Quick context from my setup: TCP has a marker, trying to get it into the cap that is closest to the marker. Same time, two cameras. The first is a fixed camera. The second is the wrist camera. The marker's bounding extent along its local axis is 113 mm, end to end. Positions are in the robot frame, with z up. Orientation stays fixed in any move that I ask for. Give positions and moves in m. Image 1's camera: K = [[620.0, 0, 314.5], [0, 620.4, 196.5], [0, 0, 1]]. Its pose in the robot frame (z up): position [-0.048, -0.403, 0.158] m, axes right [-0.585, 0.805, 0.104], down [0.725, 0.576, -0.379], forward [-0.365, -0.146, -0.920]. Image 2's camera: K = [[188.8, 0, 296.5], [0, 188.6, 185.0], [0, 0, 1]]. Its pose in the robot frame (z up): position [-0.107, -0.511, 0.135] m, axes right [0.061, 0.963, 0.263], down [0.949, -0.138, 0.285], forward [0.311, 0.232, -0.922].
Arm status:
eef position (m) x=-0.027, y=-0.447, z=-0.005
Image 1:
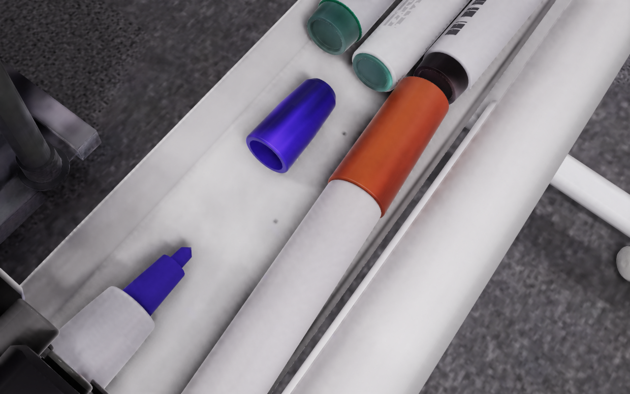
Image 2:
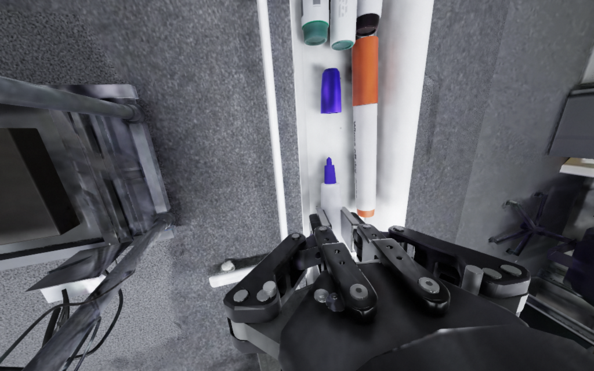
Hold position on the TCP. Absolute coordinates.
x=-0.027, y=-0.447, z=-0.005
